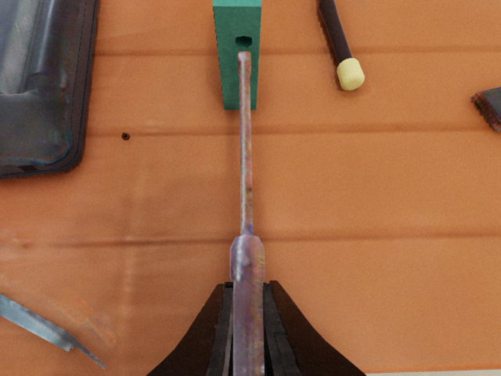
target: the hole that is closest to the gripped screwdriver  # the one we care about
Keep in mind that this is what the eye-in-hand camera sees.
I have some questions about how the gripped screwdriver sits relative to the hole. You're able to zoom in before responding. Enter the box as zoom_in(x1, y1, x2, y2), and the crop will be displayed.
zoom_in(200, 10, 310, 120)
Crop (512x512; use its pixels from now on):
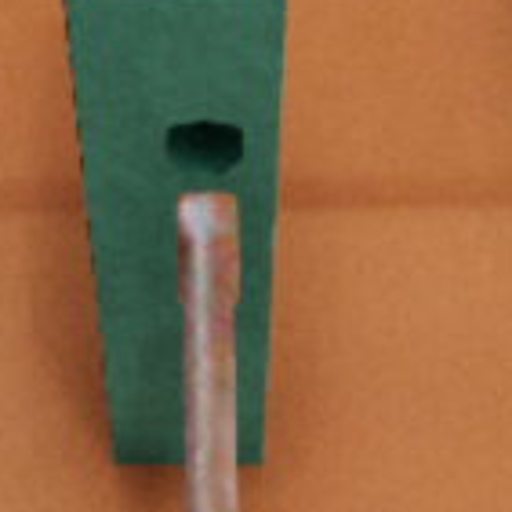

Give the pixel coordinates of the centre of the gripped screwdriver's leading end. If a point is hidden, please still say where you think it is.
(206, 199)

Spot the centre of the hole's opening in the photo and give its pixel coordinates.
(204, 150)

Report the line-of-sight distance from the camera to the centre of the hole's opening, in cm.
13.4 cm

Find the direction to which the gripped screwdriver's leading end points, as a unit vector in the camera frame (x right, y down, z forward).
[-0.02, -0.97, 0.24]

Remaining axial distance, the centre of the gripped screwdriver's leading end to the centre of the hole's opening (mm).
7.6 mm

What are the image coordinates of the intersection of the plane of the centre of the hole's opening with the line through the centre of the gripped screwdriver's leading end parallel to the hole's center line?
(206, 135)

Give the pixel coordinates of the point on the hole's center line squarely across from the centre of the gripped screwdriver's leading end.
(204, 214)

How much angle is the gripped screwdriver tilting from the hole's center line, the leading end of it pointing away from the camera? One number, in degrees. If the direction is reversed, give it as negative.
-8

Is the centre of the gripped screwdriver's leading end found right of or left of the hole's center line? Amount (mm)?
right, 0.2 mm

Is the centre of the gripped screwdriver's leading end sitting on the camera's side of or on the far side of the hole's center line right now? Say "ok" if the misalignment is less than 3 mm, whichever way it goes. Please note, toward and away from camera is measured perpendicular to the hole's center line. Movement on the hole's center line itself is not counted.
ok

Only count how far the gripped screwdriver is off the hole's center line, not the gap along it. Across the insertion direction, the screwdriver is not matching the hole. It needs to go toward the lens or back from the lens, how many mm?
Back from the lens, 1.5 mm.

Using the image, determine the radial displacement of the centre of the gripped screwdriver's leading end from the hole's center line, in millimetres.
1.6 mm
